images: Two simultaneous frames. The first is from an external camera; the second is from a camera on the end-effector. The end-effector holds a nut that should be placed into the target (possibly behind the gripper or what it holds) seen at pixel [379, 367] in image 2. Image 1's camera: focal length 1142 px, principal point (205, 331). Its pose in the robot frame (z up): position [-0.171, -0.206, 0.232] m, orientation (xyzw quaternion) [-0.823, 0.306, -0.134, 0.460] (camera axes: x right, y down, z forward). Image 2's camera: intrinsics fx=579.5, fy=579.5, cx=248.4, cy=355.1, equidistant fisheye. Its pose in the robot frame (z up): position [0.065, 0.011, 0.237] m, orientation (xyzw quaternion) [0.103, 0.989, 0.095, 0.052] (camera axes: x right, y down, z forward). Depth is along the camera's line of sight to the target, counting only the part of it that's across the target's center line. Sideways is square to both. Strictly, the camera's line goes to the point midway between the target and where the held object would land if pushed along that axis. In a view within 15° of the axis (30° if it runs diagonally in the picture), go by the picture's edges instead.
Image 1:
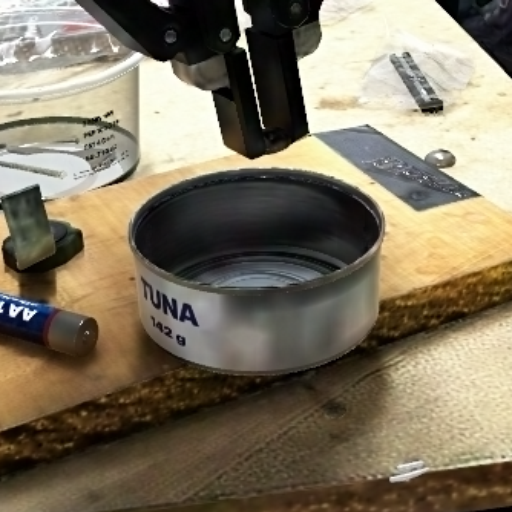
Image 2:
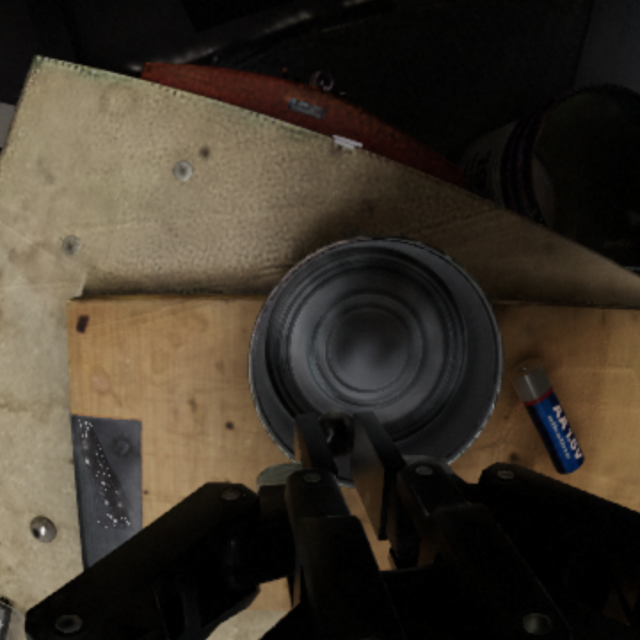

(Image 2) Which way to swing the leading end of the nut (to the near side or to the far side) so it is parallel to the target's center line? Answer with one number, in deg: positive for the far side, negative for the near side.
6

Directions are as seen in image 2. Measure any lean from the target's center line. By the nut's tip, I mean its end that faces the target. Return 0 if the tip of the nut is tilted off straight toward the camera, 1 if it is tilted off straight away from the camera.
0

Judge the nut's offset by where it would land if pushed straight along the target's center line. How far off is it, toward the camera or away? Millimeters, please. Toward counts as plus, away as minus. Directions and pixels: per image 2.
-9.7 mm

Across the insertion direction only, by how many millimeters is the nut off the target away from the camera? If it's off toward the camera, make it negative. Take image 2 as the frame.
+9.7 mm

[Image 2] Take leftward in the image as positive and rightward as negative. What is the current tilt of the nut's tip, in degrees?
5°

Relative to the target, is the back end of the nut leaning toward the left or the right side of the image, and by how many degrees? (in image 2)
Toward the right side, 5 degrees

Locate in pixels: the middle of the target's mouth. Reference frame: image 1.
(255, 223)

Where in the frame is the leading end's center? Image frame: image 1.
(270, 145)

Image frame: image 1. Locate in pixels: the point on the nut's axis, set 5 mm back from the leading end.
(268, 132)

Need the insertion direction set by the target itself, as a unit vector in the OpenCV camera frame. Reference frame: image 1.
[0.06, 0.84, 0.54]

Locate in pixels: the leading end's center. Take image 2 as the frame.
(333, 433)

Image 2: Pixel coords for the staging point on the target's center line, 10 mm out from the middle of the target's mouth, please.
(383, 374)

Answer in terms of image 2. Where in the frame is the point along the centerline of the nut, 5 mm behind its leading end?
(336, 440)

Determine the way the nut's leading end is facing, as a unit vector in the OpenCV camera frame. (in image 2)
[-0.03, -0.25, 0.97]

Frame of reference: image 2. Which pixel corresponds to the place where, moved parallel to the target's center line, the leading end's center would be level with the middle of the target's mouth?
(330, 415)

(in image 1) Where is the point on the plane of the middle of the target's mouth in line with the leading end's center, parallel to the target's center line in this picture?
(271, 193)
